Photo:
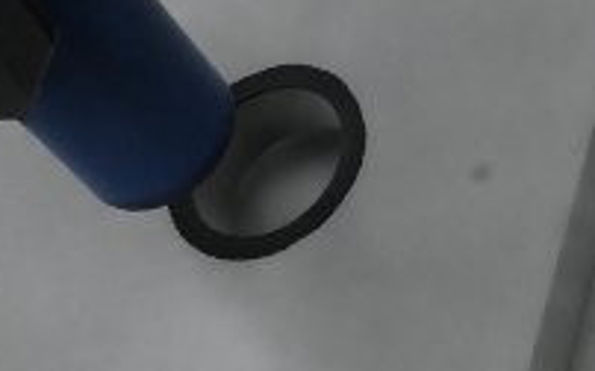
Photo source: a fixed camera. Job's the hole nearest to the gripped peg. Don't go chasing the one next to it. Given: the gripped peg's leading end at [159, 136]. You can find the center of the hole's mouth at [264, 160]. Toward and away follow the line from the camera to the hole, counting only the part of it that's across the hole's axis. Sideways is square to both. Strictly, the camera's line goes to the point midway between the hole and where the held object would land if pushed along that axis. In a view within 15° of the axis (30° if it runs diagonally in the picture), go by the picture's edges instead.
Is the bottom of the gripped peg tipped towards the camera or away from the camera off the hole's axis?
Away
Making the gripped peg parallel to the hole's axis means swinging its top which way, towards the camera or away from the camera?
Away
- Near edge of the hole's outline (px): [312, 206]
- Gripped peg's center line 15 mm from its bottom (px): [79, 50]
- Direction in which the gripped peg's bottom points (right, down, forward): [0.35, 0.44, 0.82]
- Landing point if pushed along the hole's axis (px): [224, 199]
